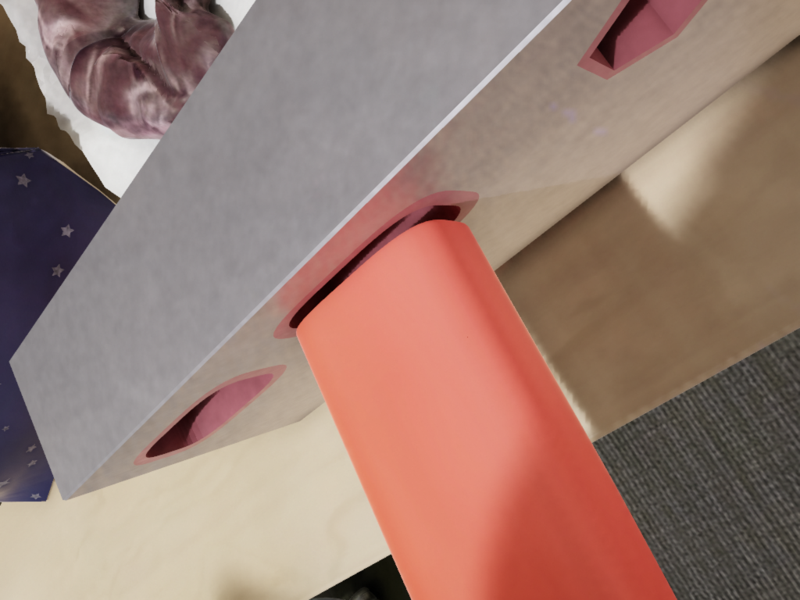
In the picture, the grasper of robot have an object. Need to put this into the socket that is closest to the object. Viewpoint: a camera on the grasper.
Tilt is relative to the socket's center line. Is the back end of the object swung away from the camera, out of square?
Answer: No
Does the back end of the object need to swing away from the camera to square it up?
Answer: Yes
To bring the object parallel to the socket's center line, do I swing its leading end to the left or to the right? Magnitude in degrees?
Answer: left, 3°
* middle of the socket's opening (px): (371, 270)
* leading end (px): (378, 282)
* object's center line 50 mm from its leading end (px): (502, 536)
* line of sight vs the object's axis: 68°
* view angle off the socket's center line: 72°
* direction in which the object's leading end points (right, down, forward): [-0.42, -0.84, 0.33]
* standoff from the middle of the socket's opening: 2.6 mm
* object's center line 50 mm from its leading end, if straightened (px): (517, 526)
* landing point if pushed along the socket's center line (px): (371, 271)
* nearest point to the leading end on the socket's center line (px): (378, 282)
